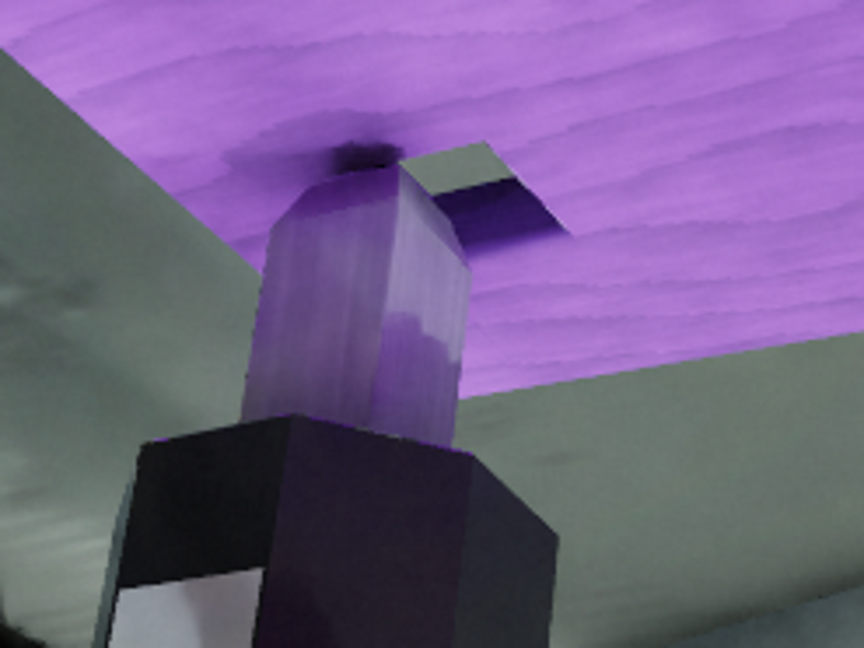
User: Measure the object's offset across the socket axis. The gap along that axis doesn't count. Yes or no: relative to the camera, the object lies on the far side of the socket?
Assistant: No
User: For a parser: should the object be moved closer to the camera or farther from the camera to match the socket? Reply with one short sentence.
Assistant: It should be moved farther from the camera.
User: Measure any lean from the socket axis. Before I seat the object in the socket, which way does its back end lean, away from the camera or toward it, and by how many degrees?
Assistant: Toward the camera, by 2 degrees.
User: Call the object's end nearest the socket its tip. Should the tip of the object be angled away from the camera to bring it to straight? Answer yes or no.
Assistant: no
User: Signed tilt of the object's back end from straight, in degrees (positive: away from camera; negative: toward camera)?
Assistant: -2°
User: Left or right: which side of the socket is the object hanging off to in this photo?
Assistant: left
